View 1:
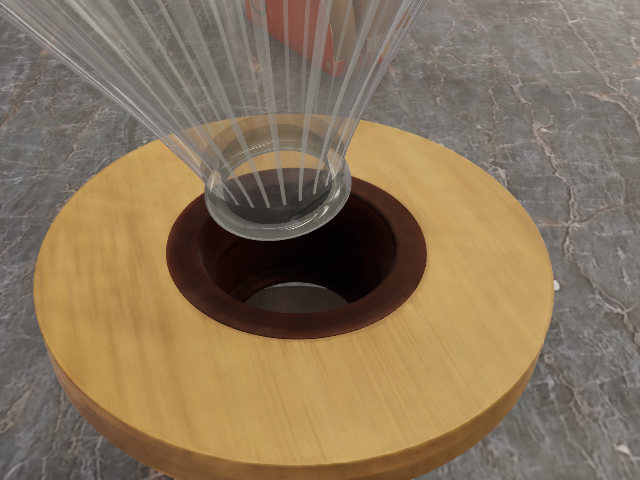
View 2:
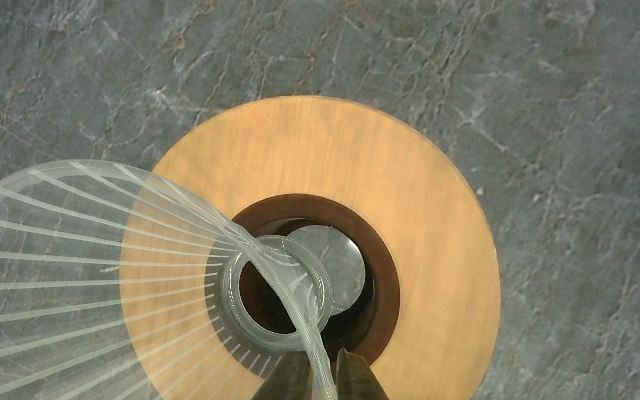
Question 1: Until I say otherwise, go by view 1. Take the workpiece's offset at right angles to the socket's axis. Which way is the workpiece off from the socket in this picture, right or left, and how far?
Left, 4.4 mm

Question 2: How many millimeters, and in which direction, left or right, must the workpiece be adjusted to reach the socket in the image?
4.4 mm, right

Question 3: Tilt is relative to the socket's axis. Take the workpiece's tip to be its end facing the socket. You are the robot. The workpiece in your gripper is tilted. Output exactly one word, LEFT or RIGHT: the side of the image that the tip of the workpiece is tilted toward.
RIGHT

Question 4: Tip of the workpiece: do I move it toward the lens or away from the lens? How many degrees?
Toward the lens, 7°

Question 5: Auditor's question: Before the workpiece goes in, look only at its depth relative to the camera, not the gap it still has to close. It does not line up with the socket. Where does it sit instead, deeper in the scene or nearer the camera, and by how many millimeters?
Deeper in the scene, 2.5 mm

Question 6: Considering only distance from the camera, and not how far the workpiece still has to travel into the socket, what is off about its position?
It is too far from the camera

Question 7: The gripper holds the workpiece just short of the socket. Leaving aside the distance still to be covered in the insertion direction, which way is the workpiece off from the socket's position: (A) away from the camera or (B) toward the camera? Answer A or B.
A
